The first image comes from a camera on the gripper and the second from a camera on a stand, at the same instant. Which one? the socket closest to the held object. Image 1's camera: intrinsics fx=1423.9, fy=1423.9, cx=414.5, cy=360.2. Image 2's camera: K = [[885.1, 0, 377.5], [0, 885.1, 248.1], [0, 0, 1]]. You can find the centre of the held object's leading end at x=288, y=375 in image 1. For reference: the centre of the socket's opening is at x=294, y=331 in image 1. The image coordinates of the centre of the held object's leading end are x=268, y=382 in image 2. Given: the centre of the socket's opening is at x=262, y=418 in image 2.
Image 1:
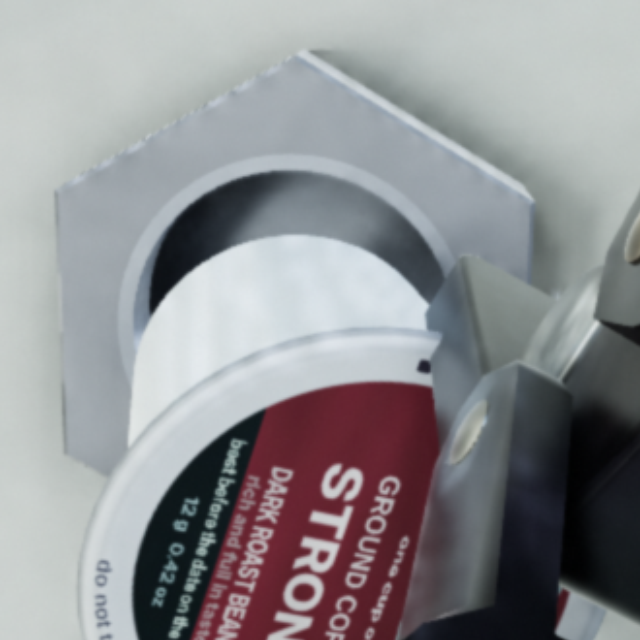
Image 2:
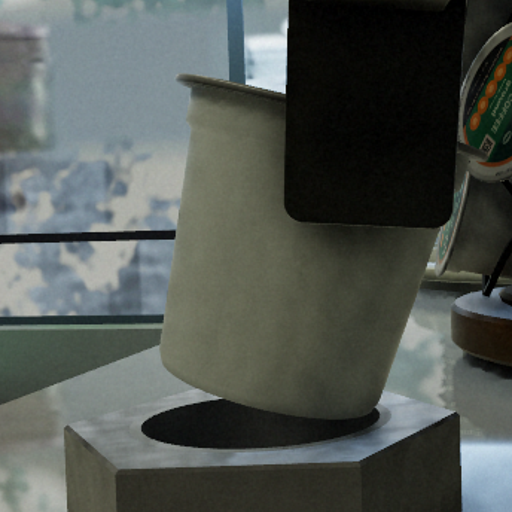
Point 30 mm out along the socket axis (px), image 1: x=276, y=399
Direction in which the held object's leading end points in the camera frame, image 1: [-0.23, -0.42, 0.88]
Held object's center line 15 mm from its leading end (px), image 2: x=290, y=294
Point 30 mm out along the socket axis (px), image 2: x=256, y=239
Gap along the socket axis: 6.6 mm
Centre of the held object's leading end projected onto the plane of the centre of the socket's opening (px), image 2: x=269, y=422
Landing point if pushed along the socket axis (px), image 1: x=292, y=361
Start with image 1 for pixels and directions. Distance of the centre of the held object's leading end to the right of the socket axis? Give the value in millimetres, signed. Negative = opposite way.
-0.4
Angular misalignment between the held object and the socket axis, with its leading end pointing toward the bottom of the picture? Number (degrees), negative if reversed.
-10.5
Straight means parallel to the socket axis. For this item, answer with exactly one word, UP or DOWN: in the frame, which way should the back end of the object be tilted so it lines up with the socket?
UP
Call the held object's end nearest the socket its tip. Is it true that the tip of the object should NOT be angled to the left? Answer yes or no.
yes
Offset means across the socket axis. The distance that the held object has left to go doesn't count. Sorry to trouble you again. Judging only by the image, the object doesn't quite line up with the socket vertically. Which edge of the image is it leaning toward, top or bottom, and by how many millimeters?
Bottom, 3.7 mm
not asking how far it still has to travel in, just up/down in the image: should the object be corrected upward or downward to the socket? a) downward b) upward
b
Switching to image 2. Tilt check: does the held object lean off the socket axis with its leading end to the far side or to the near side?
Far side
